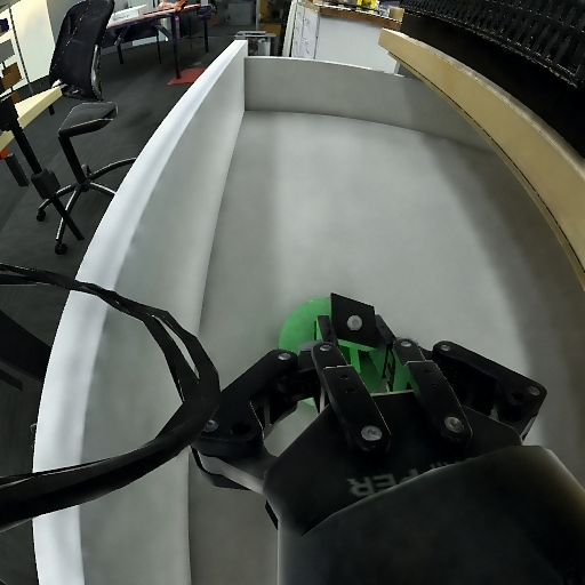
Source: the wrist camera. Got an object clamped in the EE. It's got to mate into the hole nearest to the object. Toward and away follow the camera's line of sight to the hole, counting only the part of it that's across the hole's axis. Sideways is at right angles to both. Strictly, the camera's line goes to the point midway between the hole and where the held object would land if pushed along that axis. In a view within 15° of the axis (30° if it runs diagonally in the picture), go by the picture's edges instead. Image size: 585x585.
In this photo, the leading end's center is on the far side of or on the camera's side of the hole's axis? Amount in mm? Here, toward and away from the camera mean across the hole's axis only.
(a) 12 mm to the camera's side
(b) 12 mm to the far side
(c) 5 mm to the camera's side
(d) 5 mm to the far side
b

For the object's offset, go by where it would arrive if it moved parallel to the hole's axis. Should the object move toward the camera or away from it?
toward

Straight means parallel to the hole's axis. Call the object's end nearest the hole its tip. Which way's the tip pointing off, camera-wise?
Away from the camera.

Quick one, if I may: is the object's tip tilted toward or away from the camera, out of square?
Away
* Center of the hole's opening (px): (336, 346)
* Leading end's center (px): (346, 327)
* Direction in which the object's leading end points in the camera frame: [0.00, 0.26, 0.97]
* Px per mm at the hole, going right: 1.6
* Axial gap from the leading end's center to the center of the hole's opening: 5 mm
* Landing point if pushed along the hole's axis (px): (344, 330)
